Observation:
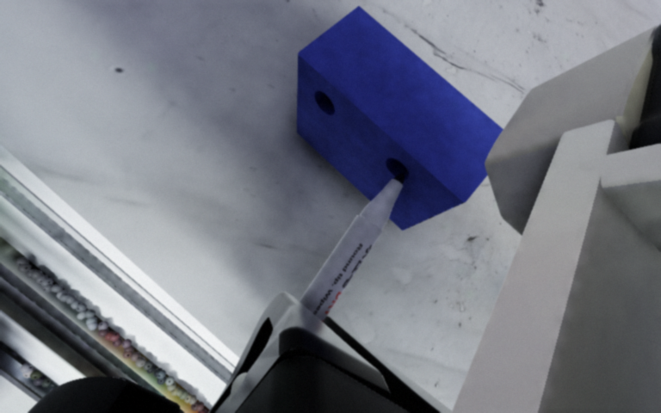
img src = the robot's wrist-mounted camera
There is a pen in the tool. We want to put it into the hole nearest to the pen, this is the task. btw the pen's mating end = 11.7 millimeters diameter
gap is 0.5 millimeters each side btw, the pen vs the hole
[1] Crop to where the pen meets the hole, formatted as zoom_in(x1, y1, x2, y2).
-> zoom_in(300, 150, 420, 270)
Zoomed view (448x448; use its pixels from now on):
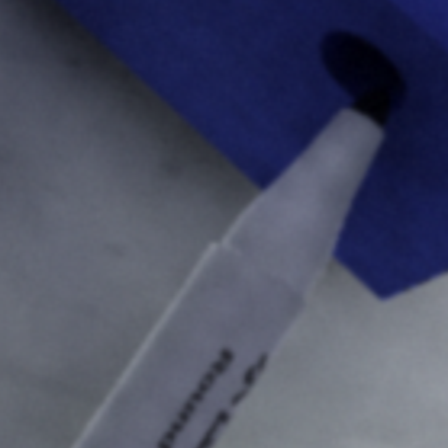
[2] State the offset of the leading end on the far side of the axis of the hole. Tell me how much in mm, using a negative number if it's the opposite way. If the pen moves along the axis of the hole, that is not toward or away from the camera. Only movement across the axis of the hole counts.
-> -1
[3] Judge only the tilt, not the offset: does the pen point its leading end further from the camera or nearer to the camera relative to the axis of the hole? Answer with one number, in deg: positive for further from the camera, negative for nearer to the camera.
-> -10
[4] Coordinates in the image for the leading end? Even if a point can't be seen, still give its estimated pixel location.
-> (386, 88)
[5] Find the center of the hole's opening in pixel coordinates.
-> (362, 72)
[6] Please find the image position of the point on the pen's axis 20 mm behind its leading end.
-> (293, 225)
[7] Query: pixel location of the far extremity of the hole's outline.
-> (345, 91)
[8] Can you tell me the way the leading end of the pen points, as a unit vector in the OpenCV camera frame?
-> [0.57, -0.82, 0.10]
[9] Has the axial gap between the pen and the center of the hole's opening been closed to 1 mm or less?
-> yes
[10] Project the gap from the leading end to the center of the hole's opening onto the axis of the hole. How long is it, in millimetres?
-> 0 mm
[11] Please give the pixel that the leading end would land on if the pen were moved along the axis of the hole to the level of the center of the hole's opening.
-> (386, 88)
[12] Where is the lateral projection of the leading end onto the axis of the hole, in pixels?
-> (362, 72)
